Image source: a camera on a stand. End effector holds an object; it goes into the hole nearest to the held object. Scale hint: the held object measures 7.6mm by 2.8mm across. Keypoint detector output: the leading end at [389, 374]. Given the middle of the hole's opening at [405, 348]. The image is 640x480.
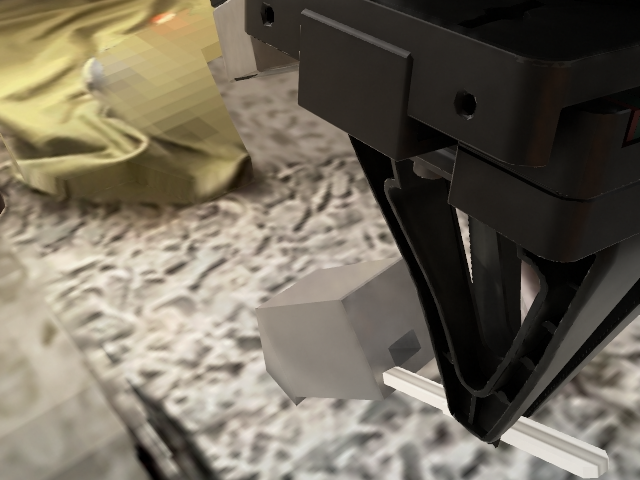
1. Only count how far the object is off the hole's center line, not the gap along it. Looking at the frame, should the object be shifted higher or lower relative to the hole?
Higher
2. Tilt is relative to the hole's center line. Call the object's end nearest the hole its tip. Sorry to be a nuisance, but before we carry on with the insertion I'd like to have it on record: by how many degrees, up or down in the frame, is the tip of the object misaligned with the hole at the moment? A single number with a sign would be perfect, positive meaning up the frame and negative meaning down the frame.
+16°
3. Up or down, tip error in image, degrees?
Up 16°
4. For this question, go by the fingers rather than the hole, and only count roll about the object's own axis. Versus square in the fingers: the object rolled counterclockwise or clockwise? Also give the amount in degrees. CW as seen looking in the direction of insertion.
1° counterclockwise
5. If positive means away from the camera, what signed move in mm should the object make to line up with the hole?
+8.0 mm
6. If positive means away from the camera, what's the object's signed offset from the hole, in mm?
-8.0 mm
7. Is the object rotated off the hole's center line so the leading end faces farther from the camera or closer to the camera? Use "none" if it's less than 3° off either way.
none
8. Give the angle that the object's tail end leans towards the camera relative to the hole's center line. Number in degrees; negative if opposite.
1
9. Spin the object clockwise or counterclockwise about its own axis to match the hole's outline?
Counterclockwise
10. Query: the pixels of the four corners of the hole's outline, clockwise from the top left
[387, 347], [413, 328], [421, 348], [396, 368]
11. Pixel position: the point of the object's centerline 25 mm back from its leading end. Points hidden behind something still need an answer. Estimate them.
[456, 403]
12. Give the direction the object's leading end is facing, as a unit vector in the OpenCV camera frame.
[-0.58, -0.15, 0.80]
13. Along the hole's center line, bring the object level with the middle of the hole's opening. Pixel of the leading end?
[384, 374]
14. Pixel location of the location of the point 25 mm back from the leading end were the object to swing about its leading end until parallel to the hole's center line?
[459, 374]
